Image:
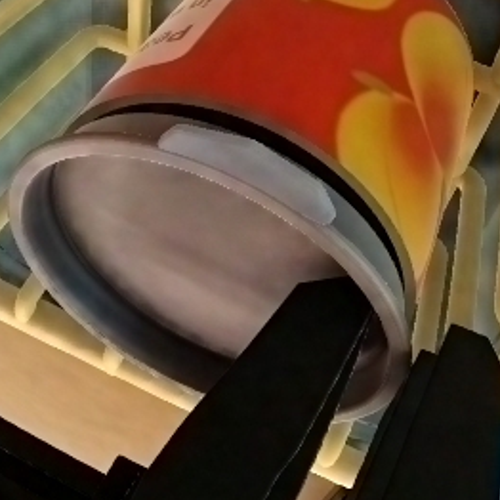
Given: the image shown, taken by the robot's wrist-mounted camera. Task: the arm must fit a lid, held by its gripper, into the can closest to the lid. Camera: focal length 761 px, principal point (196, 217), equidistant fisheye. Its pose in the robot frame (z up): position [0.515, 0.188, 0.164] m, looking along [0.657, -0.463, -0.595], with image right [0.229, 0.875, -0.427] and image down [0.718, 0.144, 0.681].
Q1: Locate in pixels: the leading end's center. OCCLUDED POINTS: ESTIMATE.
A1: (217, 261)
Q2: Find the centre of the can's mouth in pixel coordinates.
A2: (222, 254)
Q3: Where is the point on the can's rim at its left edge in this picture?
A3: (62, 162)
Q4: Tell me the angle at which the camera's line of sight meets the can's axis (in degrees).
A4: 55°
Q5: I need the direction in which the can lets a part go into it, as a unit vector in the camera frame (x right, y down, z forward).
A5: [0.43, -0.68, 0.60]
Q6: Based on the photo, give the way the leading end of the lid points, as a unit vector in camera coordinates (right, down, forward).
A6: [0.43, -0.72, 0.55]
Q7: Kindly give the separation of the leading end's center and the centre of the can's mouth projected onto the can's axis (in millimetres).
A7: 4.2 mm
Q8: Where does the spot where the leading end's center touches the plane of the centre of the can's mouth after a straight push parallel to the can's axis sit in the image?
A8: (229, 242)
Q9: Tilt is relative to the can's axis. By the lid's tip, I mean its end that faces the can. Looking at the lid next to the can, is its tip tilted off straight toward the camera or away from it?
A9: Its tip is tilted off toward the camera.
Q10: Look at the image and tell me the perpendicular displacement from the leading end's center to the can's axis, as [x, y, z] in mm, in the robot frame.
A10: [3.2, -1.9, 0.0]
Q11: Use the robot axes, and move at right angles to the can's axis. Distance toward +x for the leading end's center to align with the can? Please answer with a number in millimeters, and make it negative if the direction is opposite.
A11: 3.2
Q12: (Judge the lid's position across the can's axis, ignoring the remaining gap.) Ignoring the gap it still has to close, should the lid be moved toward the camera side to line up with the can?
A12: No
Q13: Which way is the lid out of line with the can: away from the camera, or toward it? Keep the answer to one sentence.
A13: It is out of line toward the camera.
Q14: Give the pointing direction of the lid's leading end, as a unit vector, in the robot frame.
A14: [-0.06, 0.02, -1.00]
